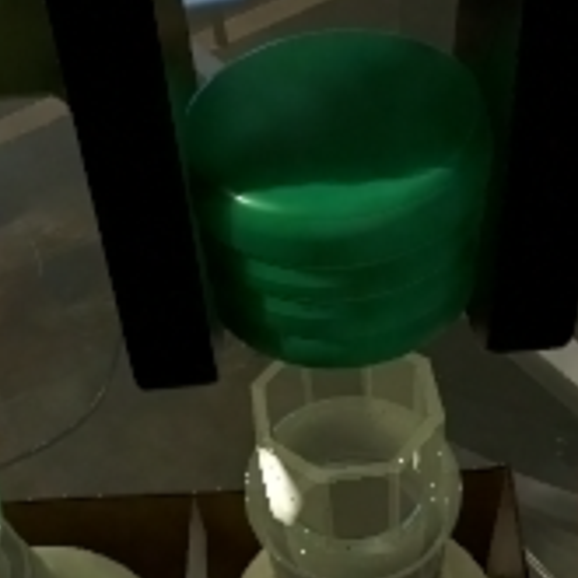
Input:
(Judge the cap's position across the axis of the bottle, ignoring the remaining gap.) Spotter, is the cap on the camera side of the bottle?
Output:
No
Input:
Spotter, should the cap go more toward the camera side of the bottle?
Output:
Yes
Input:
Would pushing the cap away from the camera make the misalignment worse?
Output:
Yes
